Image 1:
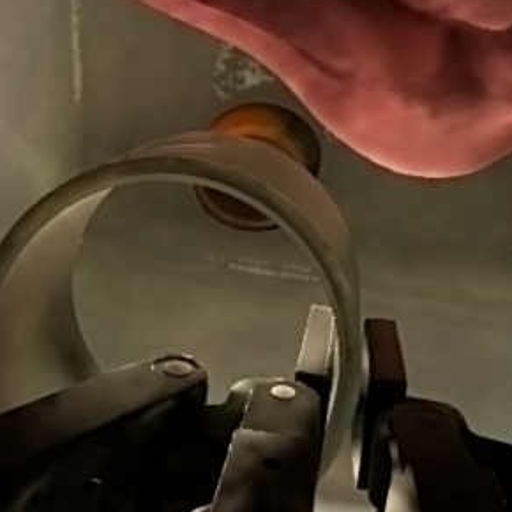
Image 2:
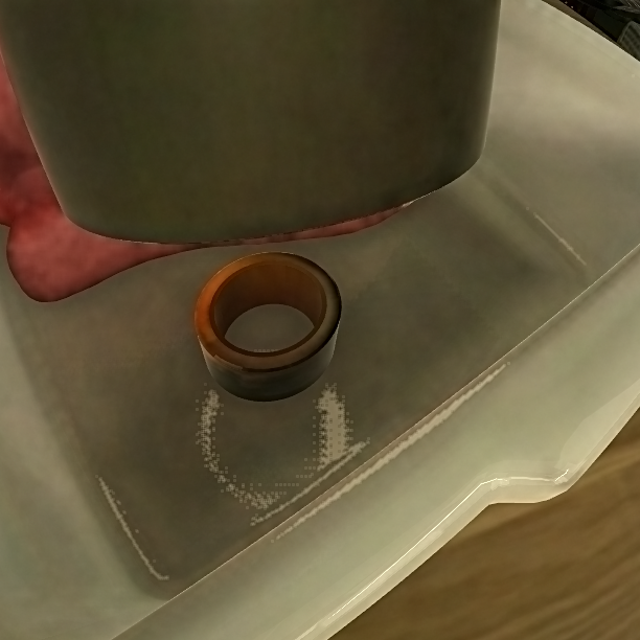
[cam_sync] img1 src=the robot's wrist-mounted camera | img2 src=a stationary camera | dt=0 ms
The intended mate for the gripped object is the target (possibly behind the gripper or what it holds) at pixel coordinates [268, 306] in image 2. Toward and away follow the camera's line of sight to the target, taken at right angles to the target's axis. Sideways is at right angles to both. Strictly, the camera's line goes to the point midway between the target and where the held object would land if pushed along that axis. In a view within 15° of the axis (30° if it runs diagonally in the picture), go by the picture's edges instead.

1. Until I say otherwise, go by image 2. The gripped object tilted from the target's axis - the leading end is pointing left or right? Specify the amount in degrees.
Right, 7.3 degrees

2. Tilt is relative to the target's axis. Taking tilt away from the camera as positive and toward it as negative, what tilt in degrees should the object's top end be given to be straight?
-13.5°

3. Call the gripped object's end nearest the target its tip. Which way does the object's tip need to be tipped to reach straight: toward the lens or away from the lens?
Away from the lens, by 13.5°.

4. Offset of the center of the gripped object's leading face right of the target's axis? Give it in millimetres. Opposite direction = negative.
-0.1
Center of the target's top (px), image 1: (251, 180)
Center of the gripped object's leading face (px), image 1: (206, 286)
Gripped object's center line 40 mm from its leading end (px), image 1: (169, 349)
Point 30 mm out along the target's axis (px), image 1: (234, 220)
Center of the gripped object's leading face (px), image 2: (263, 124)
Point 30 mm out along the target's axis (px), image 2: (266, 241)
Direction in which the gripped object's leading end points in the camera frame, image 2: [0.04, 0.58, 0.82]
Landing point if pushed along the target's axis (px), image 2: (268, 307)
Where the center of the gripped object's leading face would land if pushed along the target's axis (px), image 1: (250, 180)
